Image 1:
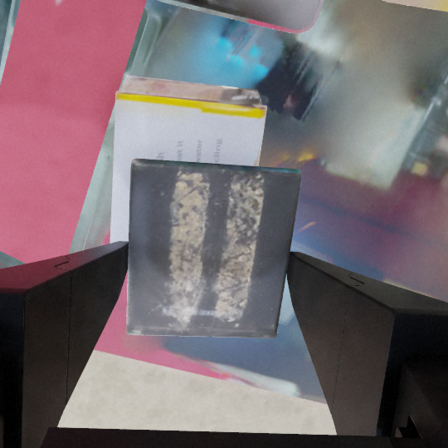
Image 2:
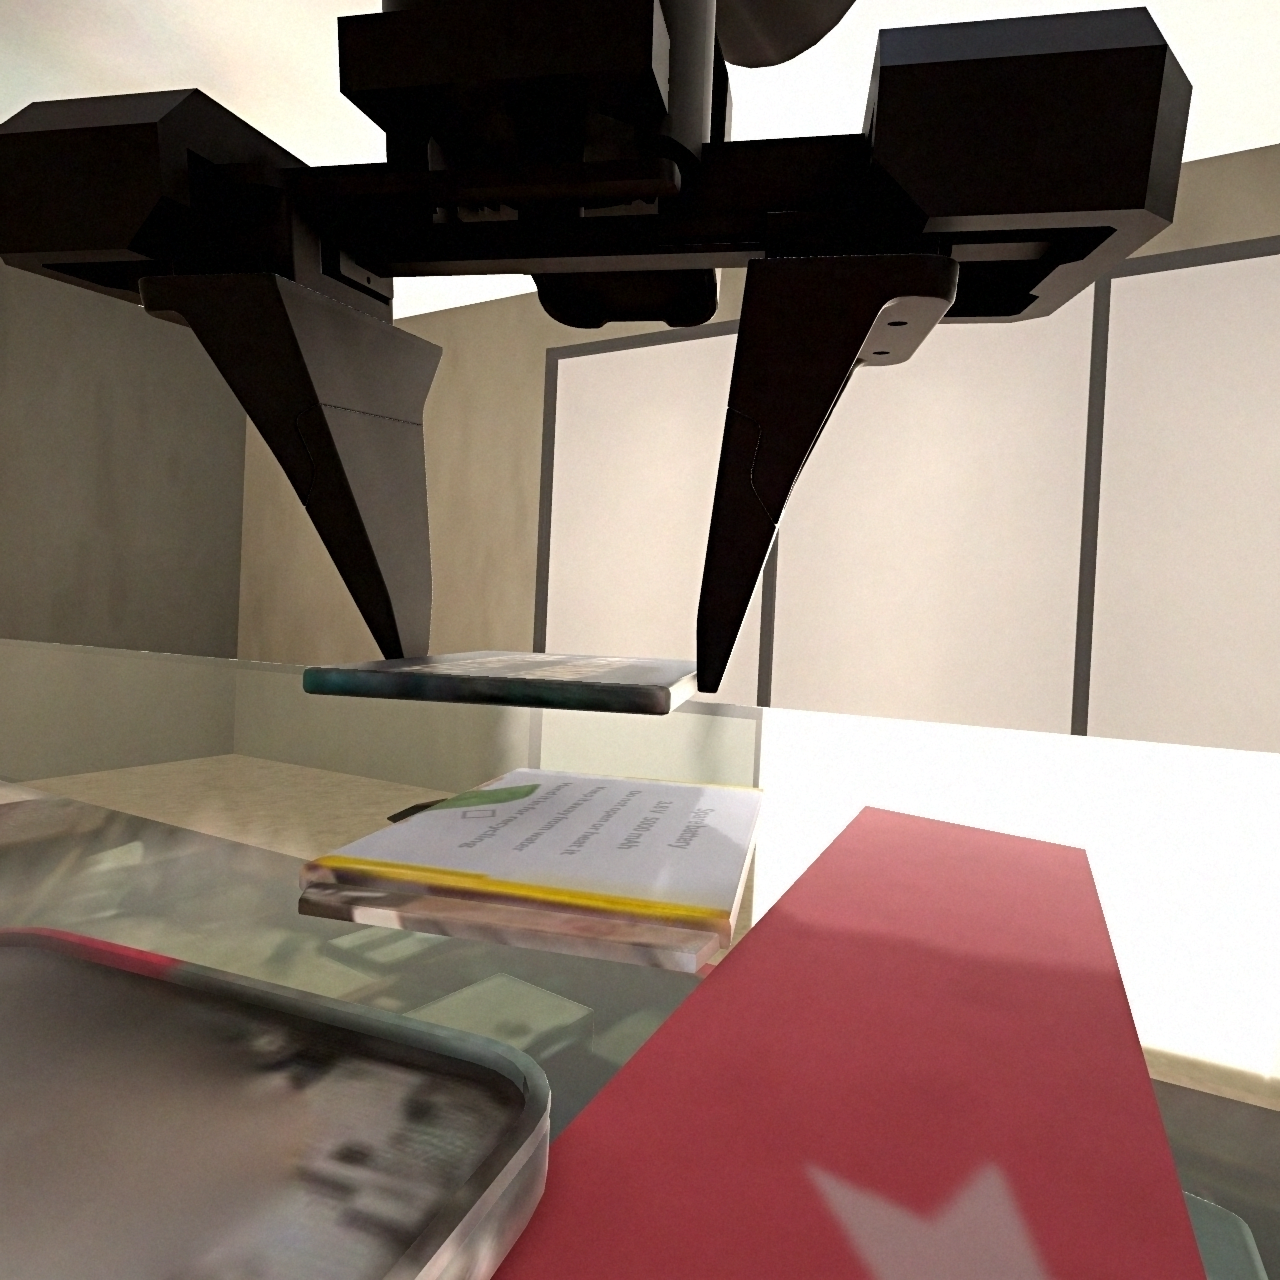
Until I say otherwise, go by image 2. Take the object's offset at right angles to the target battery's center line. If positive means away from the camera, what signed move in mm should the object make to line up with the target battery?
-14 mm
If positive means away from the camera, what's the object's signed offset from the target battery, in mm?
+14 mm
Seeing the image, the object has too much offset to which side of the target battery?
The left
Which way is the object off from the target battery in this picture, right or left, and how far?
Left, 9 mm
